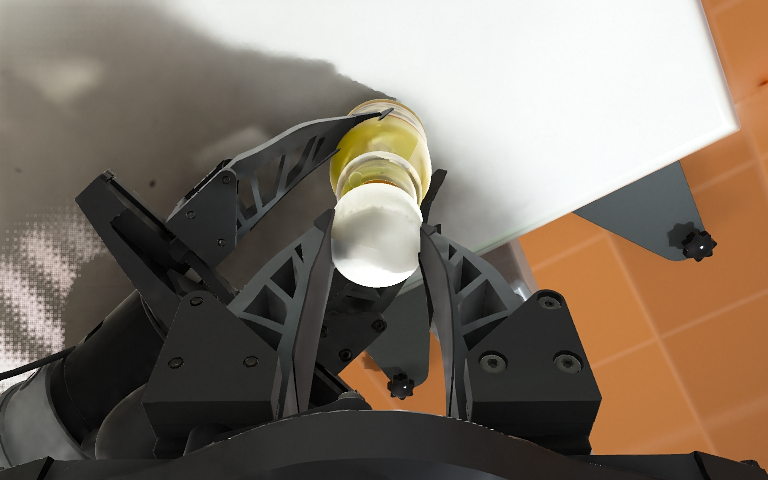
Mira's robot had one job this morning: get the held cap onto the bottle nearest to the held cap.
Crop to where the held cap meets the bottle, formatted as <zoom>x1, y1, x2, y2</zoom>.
<zoom>320, 130, 460, 270</zoom>
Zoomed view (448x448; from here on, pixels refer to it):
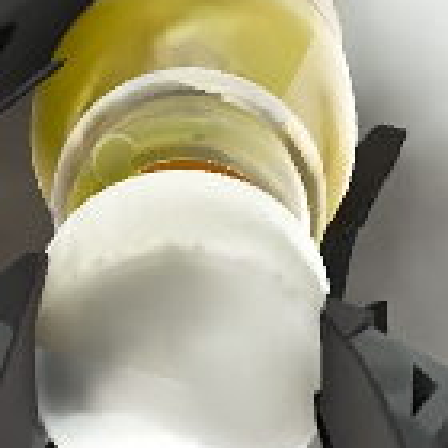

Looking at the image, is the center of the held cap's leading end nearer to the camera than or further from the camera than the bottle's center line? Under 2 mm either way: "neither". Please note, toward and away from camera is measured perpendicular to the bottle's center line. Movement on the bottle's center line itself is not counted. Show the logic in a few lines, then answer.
Leading end at [182, 301], bottle at [181, 249]
Gap along the axis ≈ 6.9 mm
Pushed straight on, it lands at [184, 275]
Its miss has a component of 25.2 px further from the camera
Scale that way ≈ 8.29 px/mm
Offset = 25.2 / 8.29 = 3.0 mm
So: Further

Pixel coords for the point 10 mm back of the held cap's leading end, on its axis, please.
[182, 348]

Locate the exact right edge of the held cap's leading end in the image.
[328, 308]

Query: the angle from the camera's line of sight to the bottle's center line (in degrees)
24

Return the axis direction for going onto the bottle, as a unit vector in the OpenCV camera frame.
[0.01, -0.45, 0.89]
